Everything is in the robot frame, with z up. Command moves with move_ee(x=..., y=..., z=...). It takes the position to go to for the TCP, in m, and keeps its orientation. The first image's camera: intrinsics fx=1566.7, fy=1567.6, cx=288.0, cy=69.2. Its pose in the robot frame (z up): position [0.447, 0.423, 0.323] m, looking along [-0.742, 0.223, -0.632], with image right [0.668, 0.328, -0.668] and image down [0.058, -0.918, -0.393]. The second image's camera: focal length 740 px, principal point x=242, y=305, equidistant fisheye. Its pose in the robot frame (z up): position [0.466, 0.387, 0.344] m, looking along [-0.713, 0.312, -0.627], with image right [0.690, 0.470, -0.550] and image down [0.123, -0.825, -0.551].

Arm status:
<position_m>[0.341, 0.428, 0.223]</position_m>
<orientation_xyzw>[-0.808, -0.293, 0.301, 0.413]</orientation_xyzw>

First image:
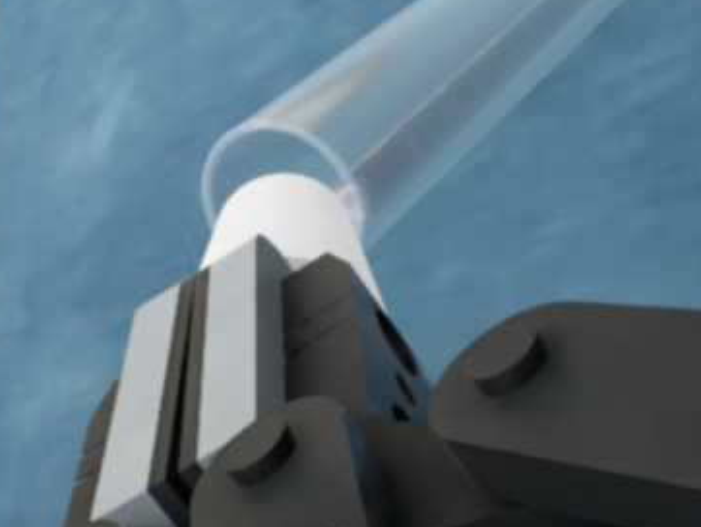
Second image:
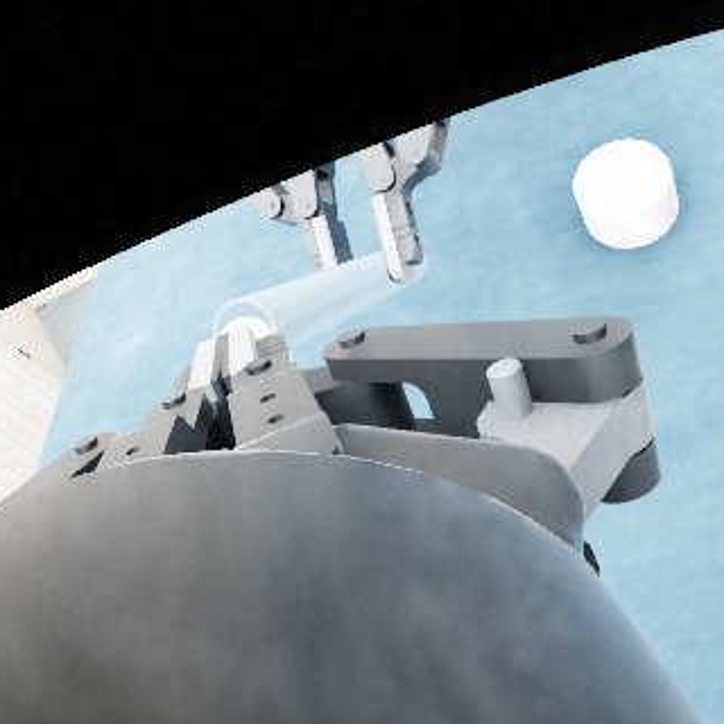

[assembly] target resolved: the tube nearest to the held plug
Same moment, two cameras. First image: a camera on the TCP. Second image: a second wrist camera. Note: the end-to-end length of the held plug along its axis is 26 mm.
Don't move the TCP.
move_ee(x=0.341, y=0.428, z=0.223)
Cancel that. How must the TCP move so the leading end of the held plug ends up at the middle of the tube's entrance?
move_ee(x=0.336, y=0.431, z=0.220)
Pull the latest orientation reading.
[-0.808, -0.293, 0.301, 0.413]
